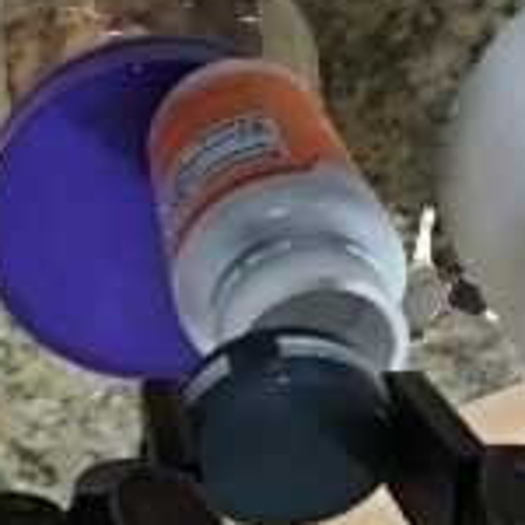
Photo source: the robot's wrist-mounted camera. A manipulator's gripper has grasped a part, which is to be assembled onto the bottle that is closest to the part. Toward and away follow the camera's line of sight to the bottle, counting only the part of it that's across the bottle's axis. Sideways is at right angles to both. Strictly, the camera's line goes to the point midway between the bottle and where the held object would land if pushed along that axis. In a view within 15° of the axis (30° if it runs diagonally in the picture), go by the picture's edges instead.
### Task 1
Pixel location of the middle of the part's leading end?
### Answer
(277, 406)
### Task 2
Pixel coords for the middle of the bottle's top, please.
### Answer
(316, 355)
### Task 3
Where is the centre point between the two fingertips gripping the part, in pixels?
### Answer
(279, 419)
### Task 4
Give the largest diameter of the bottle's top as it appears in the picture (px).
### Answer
189 px
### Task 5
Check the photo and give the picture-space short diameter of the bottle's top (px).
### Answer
143 px
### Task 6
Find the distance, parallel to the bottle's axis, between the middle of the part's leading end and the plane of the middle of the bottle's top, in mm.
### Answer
10.1 mm
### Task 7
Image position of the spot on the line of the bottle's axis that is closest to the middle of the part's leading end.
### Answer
(328, 388)
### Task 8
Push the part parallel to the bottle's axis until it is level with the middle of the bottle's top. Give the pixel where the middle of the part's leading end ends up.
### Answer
(267, 372)
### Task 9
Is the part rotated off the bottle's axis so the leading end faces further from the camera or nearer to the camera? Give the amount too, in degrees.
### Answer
nearer, 2.2 degrees
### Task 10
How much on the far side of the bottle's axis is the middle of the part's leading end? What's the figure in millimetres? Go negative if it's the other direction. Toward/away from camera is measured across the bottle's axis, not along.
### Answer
0.4
